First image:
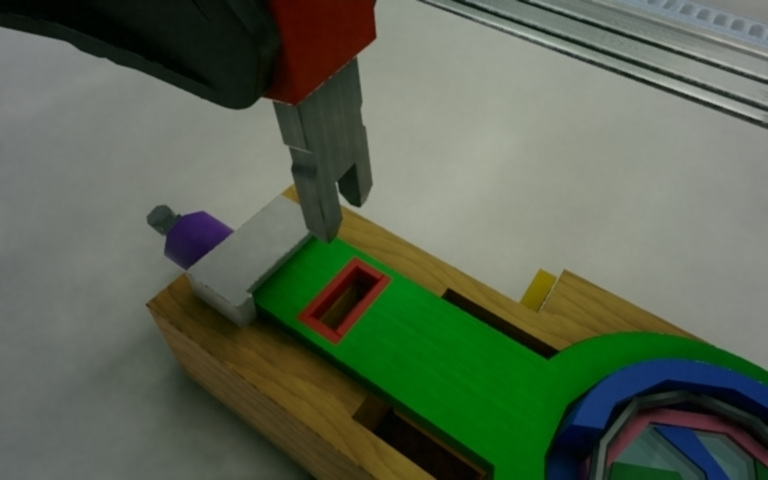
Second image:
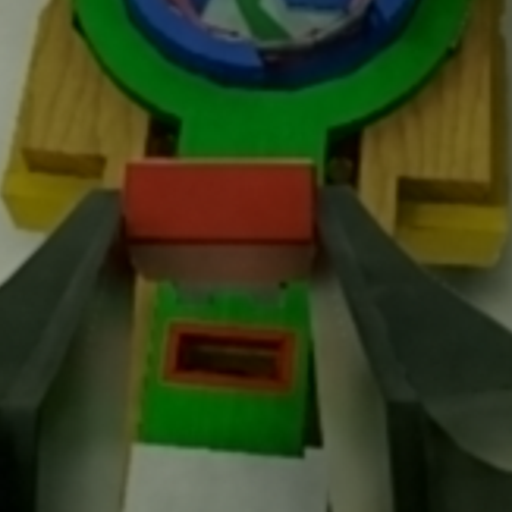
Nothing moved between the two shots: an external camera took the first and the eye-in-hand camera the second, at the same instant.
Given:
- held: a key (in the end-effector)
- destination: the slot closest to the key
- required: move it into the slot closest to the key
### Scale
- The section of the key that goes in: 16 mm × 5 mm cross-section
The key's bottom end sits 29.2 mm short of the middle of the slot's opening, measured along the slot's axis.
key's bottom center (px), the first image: [343, 220]
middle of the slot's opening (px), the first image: [346, 297]
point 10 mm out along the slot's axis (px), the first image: [346, 273]
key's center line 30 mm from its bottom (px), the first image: [316, 75]
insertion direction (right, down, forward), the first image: [-0.06, 0.64, 0.76]
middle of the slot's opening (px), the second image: [229, 356]
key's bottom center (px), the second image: [232, 295]
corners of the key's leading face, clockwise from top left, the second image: [185, 284], [280, 285], [279, 306], [184, 306]
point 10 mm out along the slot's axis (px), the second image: [227, 338]
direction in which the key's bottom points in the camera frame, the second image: [0.03, 0.43, 0.90]
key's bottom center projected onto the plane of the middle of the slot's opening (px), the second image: [238, 354]
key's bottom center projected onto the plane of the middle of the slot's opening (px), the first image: [343, 303]
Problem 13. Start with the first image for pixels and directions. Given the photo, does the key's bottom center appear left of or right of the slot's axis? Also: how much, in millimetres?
left, 1 mm
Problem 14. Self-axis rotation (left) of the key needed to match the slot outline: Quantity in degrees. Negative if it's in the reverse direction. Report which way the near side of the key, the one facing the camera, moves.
+5
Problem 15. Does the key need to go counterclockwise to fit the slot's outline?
No
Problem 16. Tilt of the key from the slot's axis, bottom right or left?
right
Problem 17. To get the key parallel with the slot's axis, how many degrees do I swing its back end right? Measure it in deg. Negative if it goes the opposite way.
+8
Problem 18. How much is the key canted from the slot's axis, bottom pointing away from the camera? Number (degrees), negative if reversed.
-4
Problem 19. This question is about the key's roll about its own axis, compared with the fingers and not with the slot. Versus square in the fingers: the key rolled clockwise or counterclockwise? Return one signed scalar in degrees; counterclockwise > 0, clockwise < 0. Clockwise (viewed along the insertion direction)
-1
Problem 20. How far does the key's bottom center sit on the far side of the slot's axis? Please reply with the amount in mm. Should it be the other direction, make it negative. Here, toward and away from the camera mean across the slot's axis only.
-2
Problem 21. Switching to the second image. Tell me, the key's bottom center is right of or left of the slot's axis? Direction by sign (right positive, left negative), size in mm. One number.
+2
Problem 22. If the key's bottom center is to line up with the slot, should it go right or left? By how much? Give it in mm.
left, 2 mm
